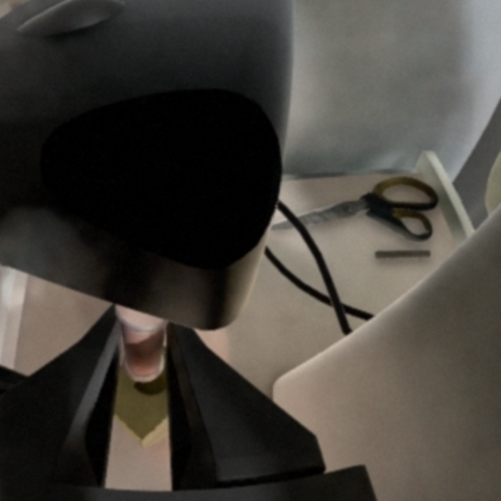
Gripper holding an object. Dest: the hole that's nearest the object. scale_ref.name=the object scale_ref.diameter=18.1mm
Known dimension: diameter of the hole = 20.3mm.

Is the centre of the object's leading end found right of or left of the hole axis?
left
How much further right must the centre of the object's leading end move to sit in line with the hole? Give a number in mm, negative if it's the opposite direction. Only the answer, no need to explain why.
+3.6
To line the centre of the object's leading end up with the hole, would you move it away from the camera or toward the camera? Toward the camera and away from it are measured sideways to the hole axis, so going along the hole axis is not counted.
away
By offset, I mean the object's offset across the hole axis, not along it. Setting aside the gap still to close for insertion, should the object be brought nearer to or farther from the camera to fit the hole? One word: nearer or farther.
farther
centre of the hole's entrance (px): [150, 376]
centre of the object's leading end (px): [143, 363]
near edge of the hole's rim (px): [150, 395]
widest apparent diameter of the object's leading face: 41 px
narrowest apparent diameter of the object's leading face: 37 px
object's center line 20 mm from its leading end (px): [143, 345]
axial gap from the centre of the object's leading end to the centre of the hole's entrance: 27.3 mm
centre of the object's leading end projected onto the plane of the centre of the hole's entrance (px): [143, 381]
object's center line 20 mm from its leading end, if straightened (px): [142, 345]
